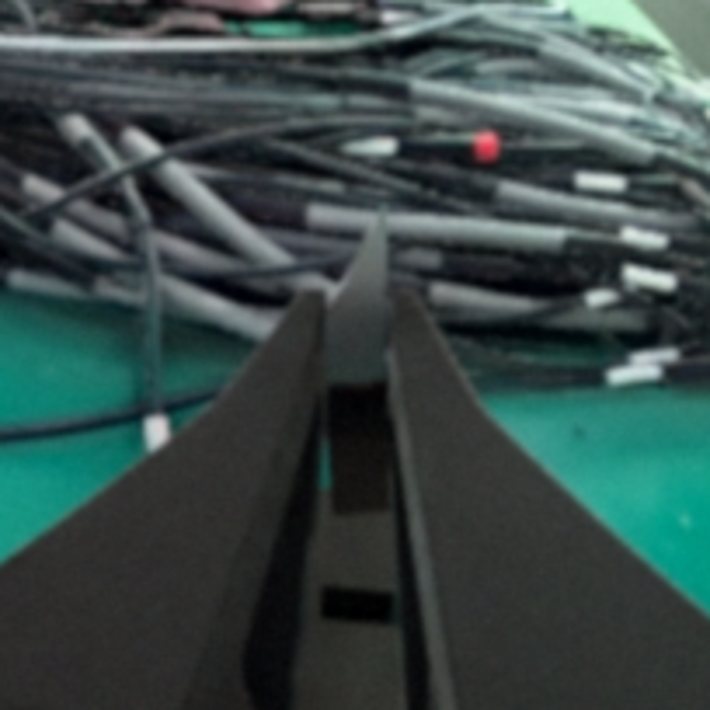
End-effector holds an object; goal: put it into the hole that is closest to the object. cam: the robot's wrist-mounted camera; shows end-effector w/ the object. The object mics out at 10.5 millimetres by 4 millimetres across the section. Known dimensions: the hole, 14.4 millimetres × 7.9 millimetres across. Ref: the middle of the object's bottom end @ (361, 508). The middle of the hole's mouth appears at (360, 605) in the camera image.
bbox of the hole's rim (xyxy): [319, 584, 399, 626]
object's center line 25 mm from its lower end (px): (359, 417)
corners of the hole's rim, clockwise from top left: (321, 584), (399, 592), (399, 626), (319, 618)
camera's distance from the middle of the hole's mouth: 15.5 cm
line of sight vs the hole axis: 32 deg
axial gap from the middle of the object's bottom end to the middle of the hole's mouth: 22.9 mm
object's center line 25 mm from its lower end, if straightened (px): (391, 411)
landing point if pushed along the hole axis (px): (340, 575)
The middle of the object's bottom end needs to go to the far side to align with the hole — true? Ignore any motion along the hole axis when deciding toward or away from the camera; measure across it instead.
no
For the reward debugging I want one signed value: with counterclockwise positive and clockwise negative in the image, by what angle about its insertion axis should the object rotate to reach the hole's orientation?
-7°
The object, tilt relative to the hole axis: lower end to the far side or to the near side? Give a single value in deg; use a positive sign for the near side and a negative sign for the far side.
-6
